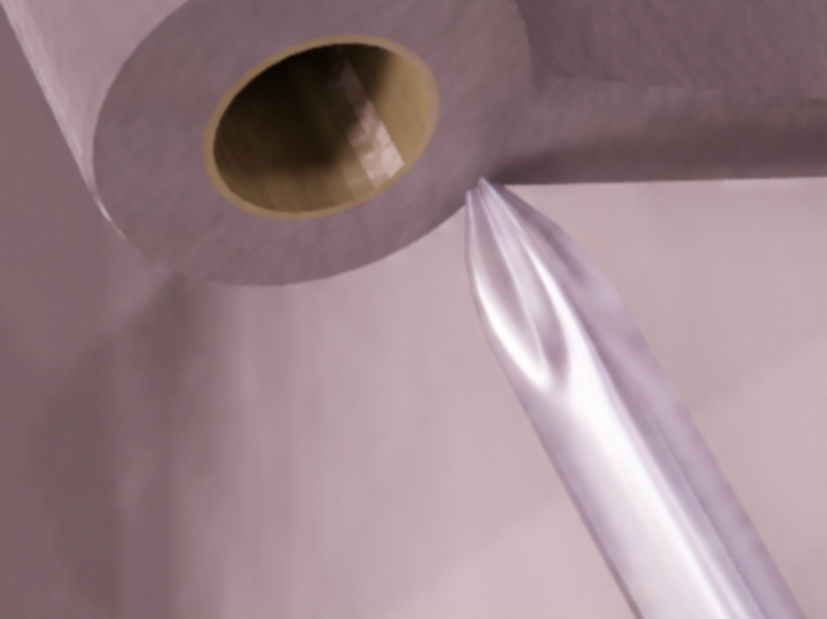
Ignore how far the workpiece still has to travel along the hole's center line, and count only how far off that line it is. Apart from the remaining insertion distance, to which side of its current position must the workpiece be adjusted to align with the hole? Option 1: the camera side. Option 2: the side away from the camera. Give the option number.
1
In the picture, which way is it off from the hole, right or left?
right
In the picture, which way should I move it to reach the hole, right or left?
left
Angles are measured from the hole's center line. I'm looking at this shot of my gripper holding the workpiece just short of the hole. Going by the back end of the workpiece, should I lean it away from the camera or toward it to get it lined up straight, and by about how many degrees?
Toward the camera, 3°
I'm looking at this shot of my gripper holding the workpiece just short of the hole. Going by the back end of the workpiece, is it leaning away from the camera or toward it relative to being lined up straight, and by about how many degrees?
Away from the camera, 3°
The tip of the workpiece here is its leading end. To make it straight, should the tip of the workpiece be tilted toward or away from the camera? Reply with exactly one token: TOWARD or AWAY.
AWAY
